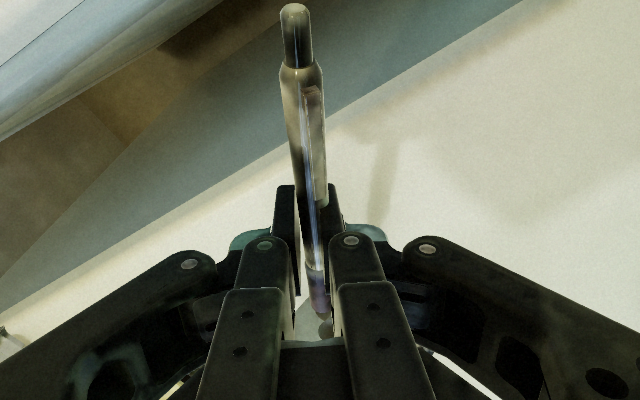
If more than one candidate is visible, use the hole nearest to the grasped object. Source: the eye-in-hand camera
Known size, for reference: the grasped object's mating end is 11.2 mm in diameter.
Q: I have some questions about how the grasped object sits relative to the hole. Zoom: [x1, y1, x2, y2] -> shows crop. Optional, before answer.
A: [270, 270, 370, 370]
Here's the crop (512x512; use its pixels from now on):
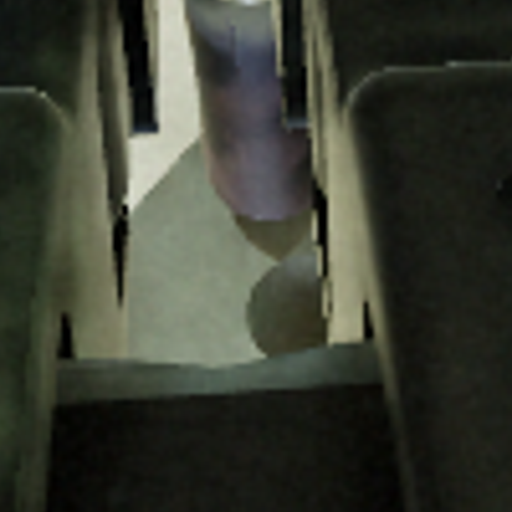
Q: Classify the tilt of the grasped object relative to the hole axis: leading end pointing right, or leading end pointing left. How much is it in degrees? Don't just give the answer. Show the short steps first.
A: Leading end at [278, 247]
30 mm back along its center line: [263, 77]
If it were straight, that would be at [234, 82]
The difference has a component of 29.6 px right
At about 12.42 px/mm, that's 29.6 / 12.42 = 2.4 mm
Its tail end leans asin(2.4 / 30) = 5° that way, so its leading end points left
Answer: Left, 5°
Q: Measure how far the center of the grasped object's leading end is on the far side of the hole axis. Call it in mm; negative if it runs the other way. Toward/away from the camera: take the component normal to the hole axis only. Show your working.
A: Leading end at [278, 247], hole at [306, 311]
Gap along the axis ≈ 17.9 mm
Pushed straight in, it lands at [299, 328]
Its miss has a component of 14.7 px towards the camera
Scale that way ≈ 9.78 px/mm
Offset = 14.7 / 9.78 = 1.5 mm
Answer: -1.5
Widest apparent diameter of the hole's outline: 121 px
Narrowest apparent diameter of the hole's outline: 114 px
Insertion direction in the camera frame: [0.13, 0.66, 0.74]
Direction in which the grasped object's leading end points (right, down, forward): [0.05, 0.67, 0.74]
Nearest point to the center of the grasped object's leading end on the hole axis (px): [285, 229]
